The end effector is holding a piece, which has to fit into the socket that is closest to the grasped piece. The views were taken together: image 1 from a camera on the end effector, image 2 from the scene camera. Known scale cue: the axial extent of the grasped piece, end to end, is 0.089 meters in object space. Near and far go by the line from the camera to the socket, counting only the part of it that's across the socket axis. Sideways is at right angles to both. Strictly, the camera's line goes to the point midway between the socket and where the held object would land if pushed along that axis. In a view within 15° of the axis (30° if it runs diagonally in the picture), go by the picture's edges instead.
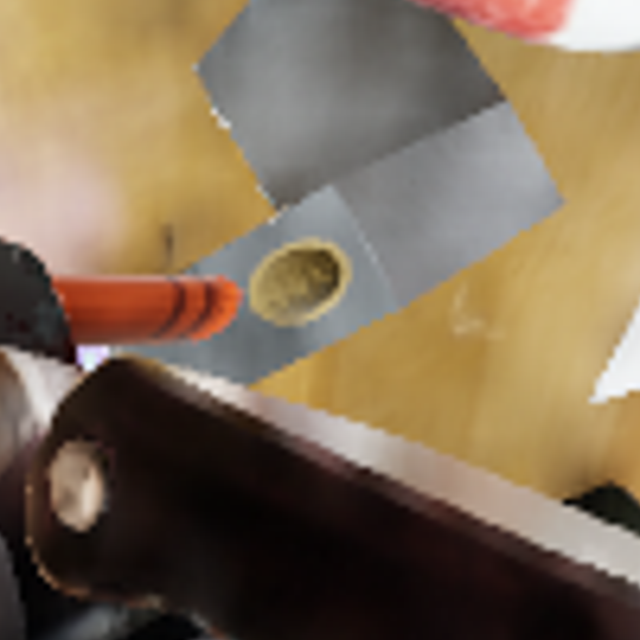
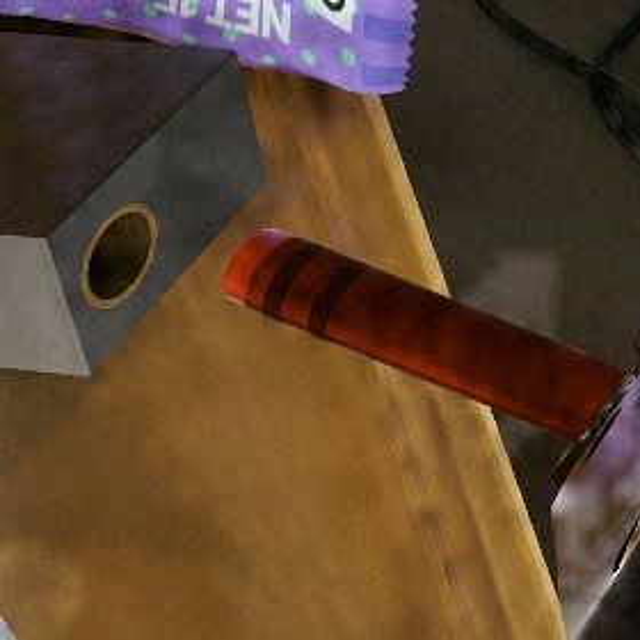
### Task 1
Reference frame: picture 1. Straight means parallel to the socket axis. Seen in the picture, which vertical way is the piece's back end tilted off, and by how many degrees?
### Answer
Up, 15°
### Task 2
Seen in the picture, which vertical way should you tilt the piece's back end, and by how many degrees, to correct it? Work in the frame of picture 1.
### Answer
Down, 15°
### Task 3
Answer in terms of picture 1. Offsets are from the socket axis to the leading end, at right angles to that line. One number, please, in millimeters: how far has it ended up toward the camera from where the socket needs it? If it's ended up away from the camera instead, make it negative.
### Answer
-5.0 mm
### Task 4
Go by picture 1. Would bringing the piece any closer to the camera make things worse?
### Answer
No
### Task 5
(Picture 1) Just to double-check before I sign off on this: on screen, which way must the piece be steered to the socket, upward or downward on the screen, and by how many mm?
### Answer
Downward, 2.4 mm
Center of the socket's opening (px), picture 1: [298, 282]
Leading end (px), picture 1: [203, 309]
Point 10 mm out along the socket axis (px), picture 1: [252, 307]
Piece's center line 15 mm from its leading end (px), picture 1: [119, 311]
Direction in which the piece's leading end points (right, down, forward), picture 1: [0.55, 0.04, 0.83]
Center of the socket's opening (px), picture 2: [120, 255]
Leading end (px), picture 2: [247, 262]
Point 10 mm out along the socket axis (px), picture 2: [206, 264]
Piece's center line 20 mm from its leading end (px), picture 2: [417, 330]
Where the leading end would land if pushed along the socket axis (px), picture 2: [148, 252]
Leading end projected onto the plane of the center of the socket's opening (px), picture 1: [258, 280]
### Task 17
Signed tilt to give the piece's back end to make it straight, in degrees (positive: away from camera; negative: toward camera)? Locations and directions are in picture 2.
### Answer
-4°
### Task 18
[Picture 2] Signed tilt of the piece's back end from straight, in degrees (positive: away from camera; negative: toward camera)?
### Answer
+4°
